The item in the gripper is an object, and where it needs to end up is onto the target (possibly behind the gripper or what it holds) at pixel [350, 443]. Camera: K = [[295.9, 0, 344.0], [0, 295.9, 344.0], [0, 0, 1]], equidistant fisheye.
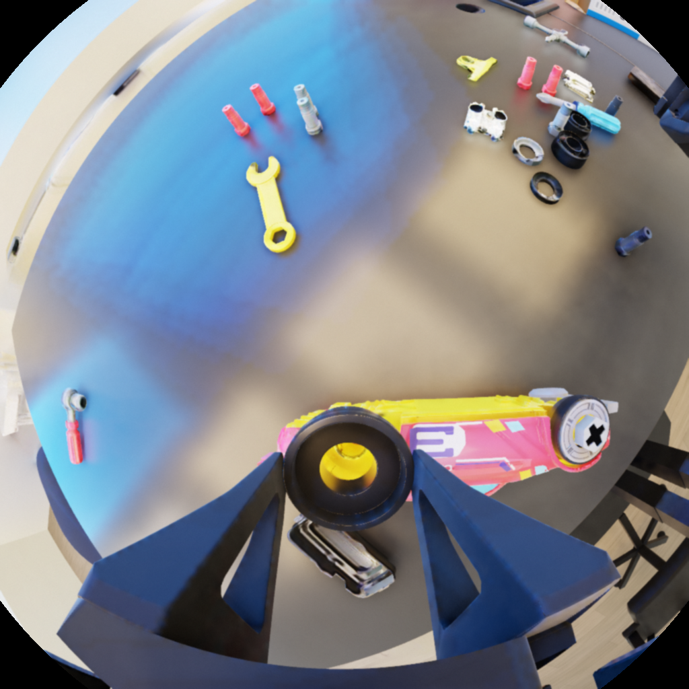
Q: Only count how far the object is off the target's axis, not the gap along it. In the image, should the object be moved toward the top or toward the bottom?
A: Bottom
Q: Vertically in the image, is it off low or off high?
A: High
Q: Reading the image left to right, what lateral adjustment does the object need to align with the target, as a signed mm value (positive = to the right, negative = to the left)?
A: -6 mm
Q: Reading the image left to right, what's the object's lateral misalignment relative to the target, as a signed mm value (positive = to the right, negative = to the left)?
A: +6 mm
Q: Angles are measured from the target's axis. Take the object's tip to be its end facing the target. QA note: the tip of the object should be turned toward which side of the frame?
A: Right
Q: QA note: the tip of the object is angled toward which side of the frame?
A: Left
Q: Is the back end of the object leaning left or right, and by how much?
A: Right, 11°
